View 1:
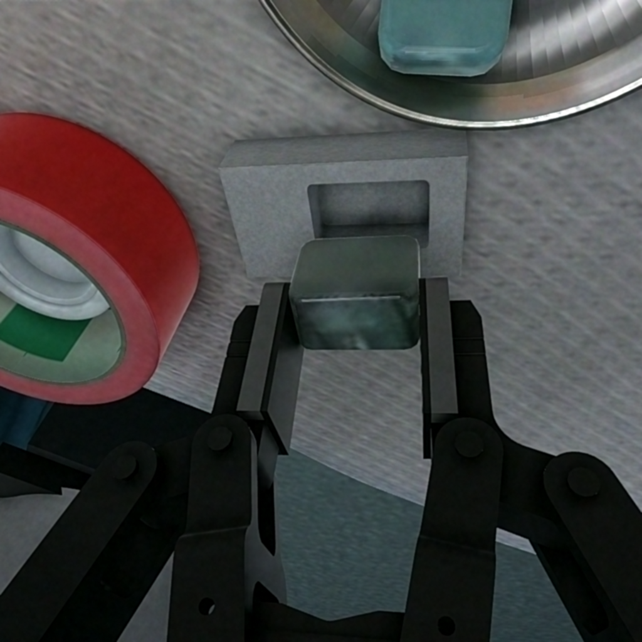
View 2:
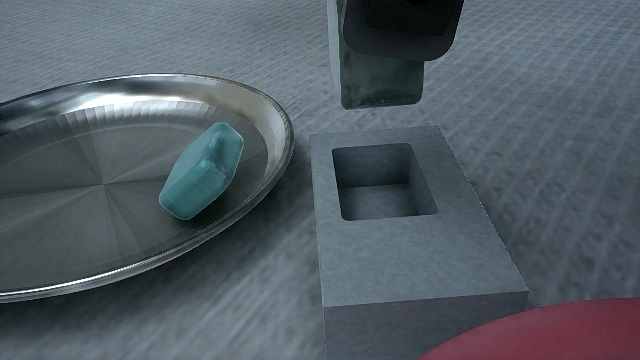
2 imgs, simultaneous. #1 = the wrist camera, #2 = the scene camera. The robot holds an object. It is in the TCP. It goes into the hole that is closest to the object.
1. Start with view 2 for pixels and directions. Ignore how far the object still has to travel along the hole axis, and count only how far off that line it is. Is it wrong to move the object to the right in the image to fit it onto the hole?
No
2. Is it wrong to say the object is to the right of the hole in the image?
Yes
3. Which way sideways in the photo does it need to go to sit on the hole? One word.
right
